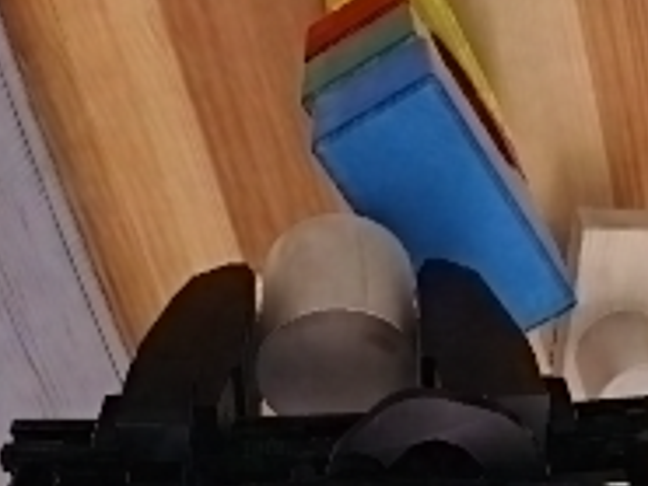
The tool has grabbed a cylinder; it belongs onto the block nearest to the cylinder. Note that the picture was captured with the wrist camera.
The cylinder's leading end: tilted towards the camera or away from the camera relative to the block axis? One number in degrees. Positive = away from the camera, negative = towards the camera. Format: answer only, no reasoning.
-6
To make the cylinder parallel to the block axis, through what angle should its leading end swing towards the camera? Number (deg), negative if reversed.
-6
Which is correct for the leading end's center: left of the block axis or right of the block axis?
Left
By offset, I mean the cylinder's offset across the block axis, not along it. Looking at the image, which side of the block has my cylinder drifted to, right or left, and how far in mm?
Left, 22.6 mm
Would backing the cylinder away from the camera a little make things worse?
Yes
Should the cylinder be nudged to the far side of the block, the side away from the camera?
No
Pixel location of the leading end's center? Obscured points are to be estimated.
(337, 275)
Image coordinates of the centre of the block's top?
(450, 231)
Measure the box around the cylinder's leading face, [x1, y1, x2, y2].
[263, 212, 410, 333]
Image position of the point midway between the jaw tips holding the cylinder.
(337, 308)
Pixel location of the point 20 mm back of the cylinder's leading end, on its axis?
(337, 338)
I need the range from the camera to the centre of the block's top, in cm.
22.4 cm
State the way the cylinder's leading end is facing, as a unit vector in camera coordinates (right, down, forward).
[0.00, -0.48, 0.88]
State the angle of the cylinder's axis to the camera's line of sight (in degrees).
34
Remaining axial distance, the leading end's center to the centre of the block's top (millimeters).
10.2 mm
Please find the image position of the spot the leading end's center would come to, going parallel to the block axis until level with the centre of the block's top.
(338, 251)
